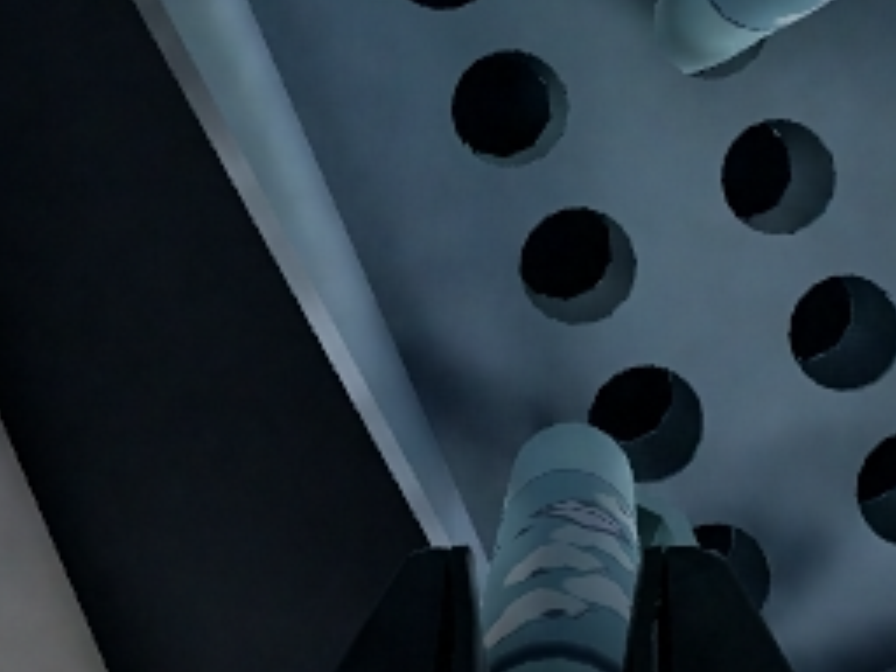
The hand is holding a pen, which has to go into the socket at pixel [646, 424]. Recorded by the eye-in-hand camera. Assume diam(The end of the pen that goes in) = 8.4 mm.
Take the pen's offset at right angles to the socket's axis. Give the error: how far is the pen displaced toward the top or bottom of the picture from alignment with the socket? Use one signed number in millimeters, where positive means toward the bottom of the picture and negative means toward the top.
+3.3 mm
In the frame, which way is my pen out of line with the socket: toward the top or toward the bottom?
bottom
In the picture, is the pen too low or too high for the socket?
It's too low in the picture.
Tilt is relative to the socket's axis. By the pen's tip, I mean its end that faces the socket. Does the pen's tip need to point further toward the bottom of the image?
No
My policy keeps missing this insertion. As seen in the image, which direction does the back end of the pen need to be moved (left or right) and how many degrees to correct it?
Right, 5 degrees
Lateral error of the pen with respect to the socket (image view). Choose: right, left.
Left
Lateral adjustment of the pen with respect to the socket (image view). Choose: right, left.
Right
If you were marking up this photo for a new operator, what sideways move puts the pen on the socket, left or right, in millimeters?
Right, 7.3 mm
